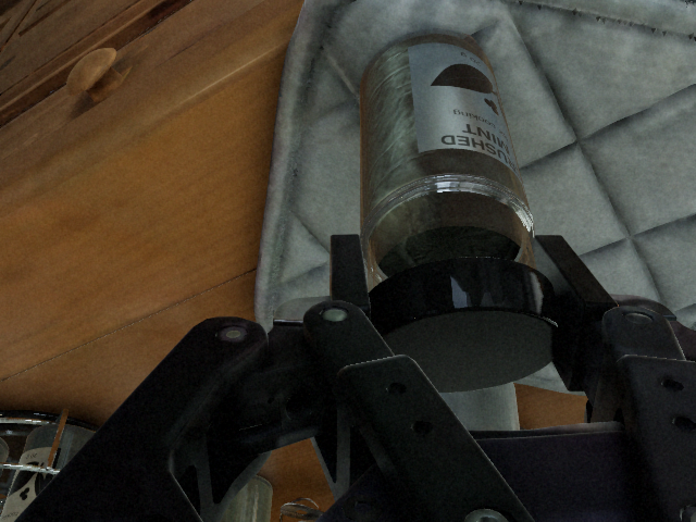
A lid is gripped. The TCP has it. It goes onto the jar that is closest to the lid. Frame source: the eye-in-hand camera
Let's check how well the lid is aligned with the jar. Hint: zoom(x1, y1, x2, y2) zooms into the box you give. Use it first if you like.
zoom(280, 120, 600, 440)
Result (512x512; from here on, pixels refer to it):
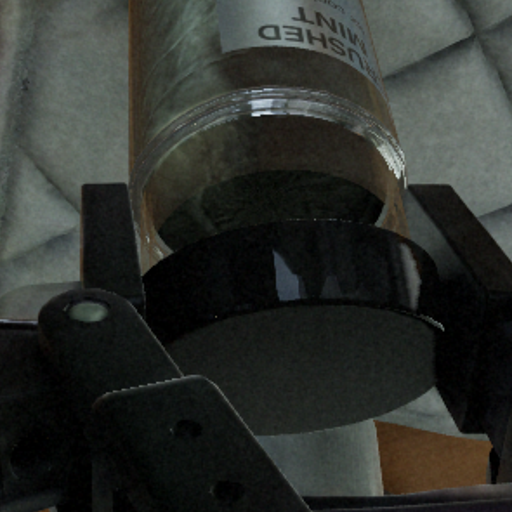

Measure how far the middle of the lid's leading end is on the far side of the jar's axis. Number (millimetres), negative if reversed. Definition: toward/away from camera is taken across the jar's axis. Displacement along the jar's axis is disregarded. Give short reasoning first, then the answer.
Leading end at (280, 301), jar at (274, 261)
Gap along the axis ≈ 7.2 mm
Pushed straight on, it lands at (275, 264)
Its miss has a component of 3.3 px away from the camera
Scale that way ≈ 4.35 px/mm
Offset = 3.3 / 4.35 = 0.8 mm
So: +0.8

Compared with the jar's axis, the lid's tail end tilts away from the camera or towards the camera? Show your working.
Leading end at (280, 301)
10 mm back along its center line: (289, 363)
If it were straight, that would be at (288, 356)
The difference has a component of 8.2 px away from the camera
At about 4.2 px/mm, that's 8.2 / 4.2 = 2.0 mm
Its tail end leans asin(2.0 / 10) = 12° that way, so its leading end points towards the camera
So: away

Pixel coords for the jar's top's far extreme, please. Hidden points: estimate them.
(285, 341)

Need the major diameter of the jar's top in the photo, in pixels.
272

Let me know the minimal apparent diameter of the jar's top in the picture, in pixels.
177

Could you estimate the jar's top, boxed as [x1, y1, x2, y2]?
[140, 163, 410, 342]

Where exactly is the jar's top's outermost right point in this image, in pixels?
(412, 244)

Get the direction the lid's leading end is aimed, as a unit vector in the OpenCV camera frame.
[-0.04, -0.84, 0.54]

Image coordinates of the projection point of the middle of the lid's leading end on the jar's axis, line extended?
(279, 297)
